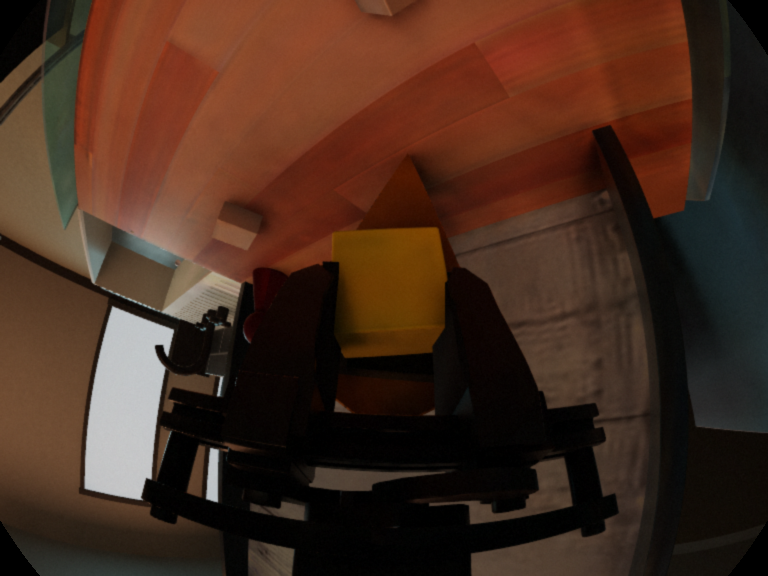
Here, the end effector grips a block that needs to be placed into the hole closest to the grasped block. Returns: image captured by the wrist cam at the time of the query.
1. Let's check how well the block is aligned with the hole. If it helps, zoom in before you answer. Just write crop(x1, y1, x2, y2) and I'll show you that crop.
crop(250, 200, 490, 440)
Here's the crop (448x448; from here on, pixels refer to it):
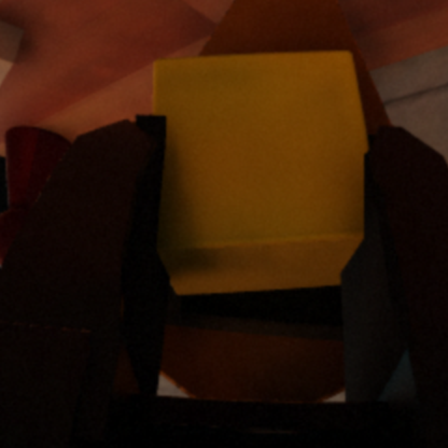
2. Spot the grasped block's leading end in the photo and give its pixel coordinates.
[255, 212]
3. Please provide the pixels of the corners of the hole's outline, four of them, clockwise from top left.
[187, 141], [360, 153], [353, 327], [162, 309]
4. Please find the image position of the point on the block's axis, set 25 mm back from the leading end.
[260, 152]
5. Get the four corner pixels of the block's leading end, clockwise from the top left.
[172, 144], [326, 136], [345, 285], [175, 295]
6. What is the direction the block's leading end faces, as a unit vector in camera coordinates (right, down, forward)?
[-0.02, 0.41, 0.91]
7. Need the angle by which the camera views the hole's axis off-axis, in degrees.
17.2°
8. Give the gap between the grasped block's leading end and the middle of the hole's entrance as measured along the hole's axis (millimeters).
4 mm
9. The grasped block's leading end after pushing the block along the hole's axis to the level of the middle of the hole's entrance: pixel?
[255, 218]
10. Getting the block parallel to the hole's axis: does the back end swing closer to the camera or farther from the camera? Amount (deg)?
Closer, 0.2°
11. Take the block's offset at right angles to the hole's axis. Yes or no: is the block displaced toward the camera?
No
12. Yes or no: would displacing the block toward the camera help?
Yes
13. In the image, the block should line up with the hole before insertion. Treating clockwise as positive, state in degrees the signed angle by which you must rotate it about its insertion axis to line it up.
+9.7°
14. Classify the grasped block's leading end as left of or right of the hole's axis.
Left
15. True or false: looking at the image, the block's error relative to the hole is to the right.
False
